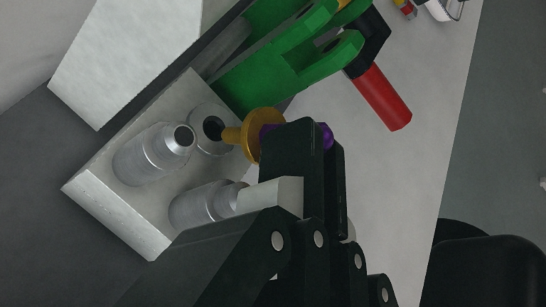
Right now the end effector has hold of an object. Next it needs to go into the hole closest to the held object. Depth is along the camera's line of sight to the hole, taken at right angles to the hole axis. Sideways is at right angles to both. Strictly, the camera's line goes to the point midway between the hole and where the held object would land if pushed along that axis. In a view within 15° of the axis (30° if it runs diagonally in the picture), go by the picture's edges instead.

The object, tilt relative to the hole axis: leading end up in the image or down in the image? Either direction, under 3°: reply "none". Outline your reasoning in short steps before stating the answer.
Leading end at (225, 135)
50 mm back along its center line: (312, 138)
If it were straight, that would be at (301, 96)
The difference has a component of 41.9 px down in the image
At about 2.79 px/mm, that's 41.9 / 2.79 = 15.0 mm
Its back end leans asin(15.0 / 50) = 17° that way, so its leading end points up in the image
Answer: Up
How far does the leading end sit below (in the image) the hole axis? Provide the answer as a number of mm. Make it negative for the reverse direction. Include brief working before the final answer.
Leading end at (225, 135), hole at (214, 128)
Gap along the axis ≈ 7.4 mm
Pushed straight in, it lands at (216, 139)
Its miss has a component of 10.6 px down in the image
Scale that way ≈ 2.17 px/mm
Offset = 10.6 / 2.17 = 4.9 mm
Answer: 4.9
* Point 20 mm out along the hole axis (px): (239, 115)
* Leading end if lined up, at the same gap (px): (223, 123)
